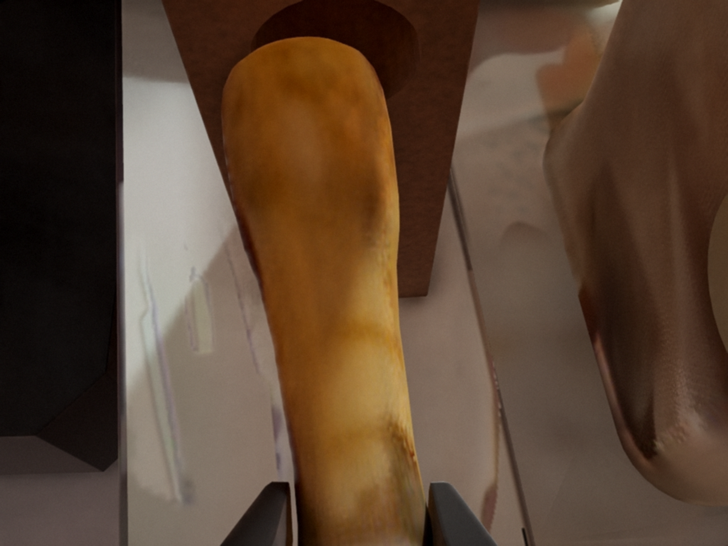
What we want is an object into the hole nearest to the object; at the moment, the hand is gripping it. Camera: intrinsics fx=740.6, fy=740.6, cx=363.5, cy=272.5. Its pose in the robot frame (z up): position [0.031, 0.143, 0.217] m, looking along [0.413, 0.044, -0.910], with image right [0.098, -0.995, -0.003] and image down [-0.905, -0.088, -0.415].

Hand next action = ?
Tilt the object's rear end 5° left and 16° closer to the camera, pivoting on its leading end. Shift the object 6.5 mm right and 13.4 mm farther from the camera. Then push it straight in.

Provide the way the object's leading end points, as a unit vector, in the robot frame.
[0.93, 0.24, 0.28]

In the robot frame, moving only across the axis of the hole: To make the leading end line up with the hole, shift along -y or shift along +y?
-y

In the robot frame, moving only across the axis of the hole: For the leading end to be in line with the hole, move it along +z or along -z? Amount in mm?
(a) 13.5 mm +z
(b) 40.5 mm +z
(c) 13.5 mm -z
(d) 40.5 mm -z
c

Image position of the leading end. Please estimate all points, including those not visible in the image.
(295,53)

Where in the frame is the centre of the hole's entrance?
(335,60)

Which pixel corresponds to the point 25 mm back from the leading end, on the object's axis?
(317,209)

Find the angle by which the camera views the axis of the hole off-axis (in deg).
49

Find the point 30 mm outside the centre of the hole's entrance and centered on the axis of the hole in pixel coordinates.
(346,207)

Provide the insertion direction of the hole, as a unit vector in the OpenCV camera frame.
[-0.07, -0.91, 0.41]

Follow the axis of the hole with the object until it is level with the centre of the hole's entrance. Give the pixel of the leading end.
(293,5)
